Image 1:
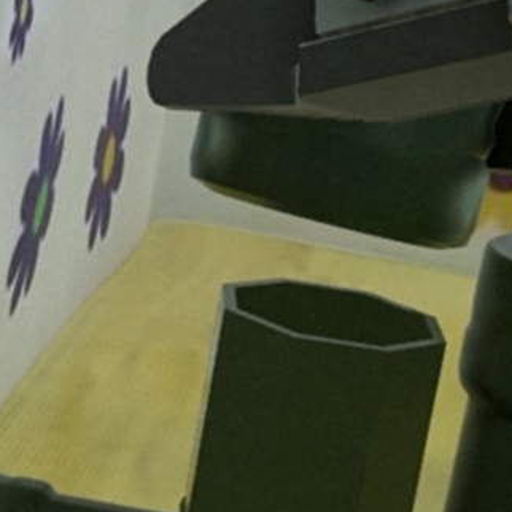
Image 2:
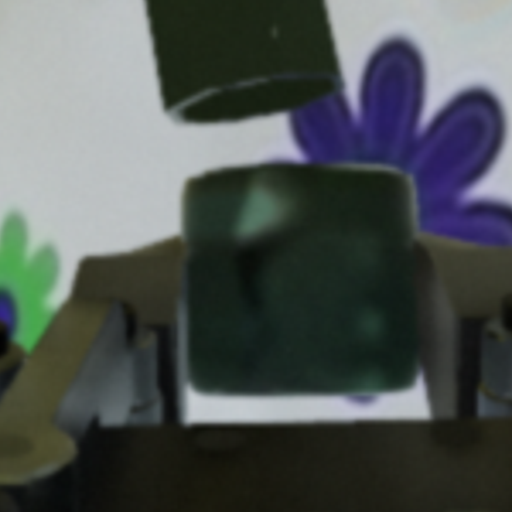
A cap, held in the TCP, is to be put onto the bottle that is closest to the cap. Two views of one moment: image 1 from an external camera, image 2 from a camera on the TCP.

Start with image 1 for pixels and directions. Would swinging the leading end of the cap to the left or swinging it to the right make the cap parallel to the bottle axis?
Right

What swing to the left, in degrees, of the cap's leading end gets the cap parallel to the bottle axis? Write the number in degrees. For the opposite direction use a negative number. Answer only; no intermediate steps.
-4

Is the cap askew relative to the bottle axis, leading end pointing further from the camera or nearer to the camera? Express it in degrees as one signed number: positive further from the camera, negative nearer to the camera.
-10

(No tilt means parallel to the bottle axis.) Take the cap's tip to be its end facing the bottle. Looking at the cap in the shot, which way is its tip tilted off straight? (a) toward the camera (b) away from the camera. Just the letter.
a

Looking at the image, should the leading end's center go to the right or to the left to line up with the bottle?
Right

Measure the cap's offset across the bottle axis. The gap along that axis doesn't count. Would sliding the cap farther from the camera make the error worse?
No

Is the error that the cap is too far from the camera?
No
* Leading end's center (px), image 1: x=326, y=219
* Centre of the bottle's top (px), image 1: x=332, y=312
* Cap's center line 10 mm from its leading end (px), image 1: x=349, y=130
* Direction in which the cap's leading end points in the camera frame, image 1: [-0.25, 0.97, 0.04]
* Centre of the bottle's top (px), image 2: x=257, y=100
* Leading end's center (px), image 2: x=297, y=172
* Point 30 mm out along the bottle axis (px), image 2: x=299, y=320
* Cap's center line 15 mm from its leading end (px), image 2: x=300, y=285
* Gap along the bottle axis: 10.8 mm
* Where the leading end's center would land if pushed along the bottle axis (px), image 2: x=282, y=95
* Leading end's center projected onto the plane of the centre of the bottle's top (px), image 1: x=308, y=314
